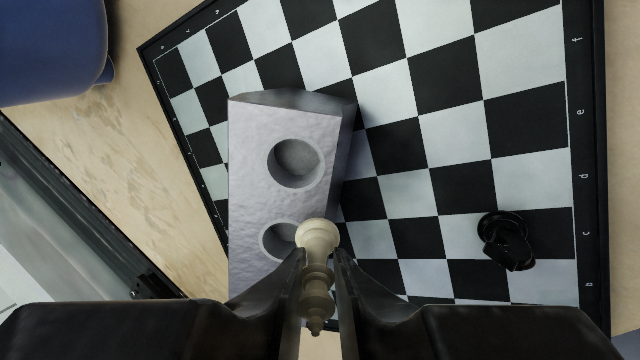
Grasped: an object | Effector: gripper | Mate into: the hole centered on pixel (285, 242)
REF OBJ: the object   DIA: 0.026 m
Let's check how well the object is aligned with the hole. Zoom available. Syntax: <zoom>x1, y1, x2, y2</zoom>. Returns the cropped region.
<zoom>230, 160, 430, 360</zoom>
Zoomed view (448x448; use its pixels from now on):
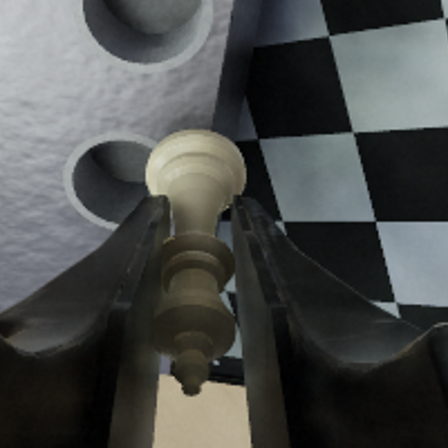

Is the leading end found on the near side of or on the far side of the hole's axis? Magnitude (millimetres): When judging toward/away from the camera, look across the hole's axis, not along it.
11.5 mm to the near side
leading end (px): [196, 169]
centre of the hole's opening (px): [124, 183]
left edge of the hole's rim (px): [72, 175]
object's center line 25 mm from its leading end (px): [194, 238]
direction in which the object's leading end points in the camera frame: [0.01, -0.44, 0.90]
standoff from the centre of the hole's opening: 3.9 mm
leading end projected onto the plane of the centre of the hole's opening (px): [196, 160]
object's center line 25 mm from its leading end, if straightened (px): [191, 236]
